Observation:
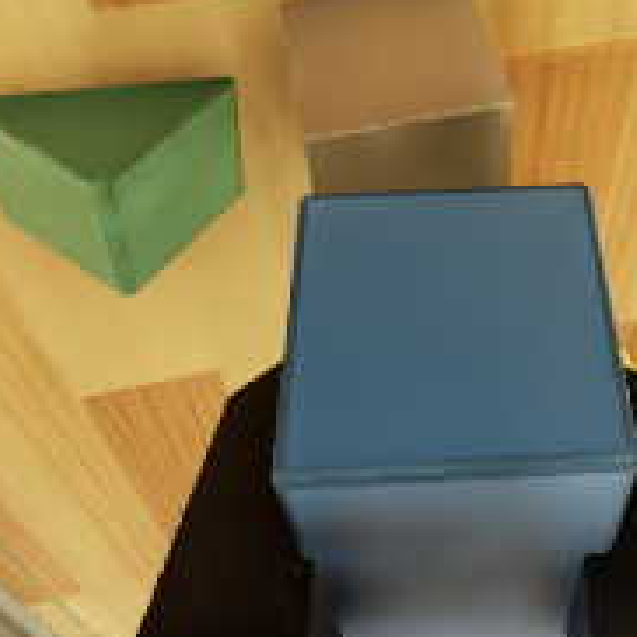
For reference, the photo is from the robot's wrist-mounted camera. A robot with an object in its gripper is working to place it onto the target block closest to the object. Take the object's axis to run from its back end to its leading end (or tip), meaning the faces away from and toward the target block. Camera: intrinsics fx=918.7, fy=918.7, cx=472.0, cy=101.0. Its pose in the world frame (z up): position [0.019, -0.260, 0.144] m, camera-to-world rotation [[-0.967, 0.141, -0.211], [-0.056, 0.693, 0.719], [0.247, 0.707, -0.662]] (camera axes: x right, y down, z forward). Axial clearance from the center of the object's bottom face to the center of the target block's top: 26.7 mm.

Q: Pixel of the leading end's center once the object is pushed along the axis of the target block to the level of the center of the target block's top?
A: (407, 173)
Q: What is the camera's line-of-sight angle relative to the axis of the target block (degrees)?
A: 53
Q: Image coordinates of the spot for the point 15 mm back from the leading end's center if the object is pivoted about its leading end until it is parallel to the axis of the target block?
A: (482, 458)
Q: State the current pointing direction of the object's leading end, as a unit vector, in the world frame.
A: [-0.20, 0.00, -0.98]
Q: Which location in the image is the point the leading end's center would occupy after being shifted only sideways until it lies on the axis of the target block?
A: (459, 354)
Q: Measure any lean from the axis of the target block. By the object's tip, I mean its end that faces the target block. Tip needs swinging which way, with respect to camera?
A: Toward the camera.
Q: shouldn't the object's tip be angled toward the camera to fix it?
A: yes
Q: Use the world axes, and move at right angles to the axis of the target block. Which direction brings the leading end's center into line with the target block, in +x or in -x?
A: -x
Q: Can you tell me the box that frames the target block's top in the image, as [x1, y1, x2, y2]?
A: [299, 100, 520, 269]
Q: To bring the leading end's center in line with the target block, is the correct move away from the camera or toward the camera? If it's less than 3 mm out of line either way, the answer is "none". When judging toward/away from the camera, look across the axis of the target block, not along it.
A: away
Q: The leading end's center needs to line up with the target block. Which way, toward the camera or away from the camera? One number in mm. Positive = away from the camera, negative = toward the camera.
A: 4
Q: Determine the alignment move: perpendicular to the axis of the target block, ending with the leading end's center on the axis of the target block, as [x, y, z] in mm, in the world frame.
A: [-1.3, 4.2, 0.0]
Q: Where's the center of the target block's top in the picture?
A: (415, 190)
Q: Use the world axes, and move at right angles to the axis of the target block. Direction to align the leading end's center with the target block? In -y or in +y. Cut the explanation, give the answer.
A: +y
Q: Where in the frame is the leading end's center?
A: (450, 339)
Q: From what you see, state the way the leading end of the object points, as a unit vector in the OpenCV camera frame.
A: [-0.05, -0.72, 0.69]
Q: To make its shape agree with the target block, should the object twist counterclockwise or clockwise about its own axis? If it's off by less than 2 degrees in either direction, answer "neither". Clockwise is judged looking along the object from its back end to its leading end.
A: neither
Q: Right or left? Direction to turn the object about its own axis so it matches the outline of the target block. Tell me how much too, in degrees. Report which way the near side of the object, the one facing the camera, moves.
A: 1 degree right
